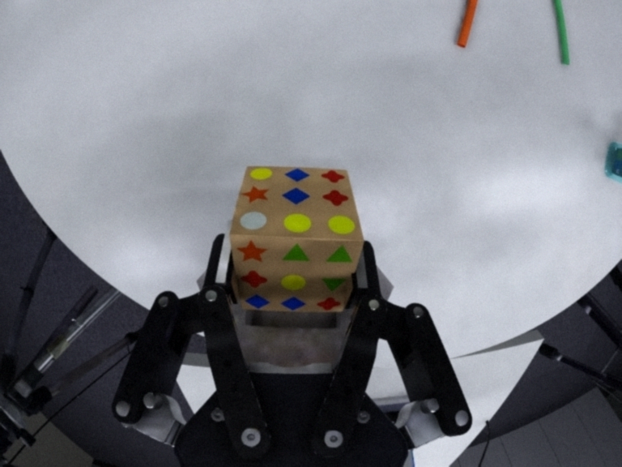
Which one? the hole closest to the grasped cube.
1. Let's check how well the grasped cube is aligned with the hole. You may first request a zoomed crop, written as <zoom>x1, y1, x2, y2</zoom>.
<zoom>170, 140, 400, 370</zoom>
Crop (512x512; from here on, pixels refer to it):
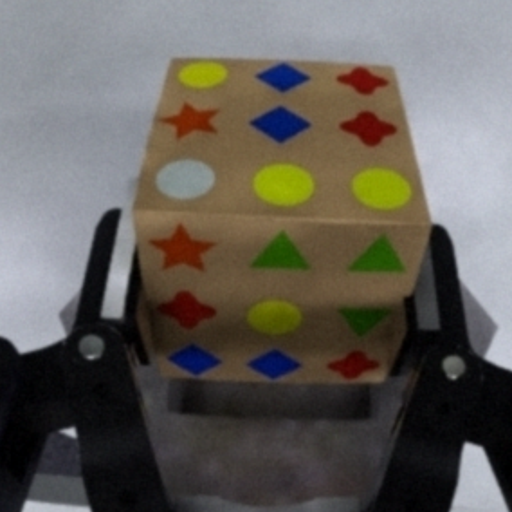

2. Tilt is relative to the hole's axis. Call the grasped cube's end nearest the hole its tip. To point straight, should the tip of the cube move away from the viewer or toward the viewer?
away

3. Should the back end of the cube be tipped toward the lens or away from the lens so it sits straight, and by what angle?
Toward the lens, 7°

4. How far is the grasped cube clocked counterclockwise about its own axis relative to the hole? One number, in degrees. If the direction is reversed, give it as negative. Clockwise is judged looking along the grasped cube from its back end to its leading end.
1

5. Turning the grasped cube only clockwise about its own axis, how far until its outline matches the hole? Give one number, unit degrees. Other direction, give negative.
1

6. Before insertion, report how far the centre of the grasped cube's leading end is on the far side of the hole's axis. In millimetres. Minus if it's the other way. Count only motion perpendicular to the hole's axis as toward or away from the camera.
0.7

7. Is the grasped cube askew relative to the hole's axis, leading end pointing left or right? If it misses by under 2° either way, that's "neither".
neither

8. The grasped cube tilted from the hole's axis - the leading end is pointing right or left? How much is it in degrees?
1° left

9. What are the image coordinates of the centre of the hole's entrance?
(277, 323)

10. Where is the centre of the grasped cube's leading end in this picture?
(275, 296)

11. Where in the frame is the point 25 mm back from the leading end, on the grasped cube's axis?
(277, 228)

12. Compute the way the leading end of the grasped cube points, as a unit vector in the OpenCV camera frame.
[-0.05, 0.73, 0.69]

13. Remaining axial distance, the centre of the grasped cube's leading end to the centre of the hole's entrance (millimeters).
13.3 mm

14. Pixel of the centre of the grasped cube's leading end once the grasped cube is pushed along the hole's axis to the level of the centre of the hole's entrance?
(275, 321)
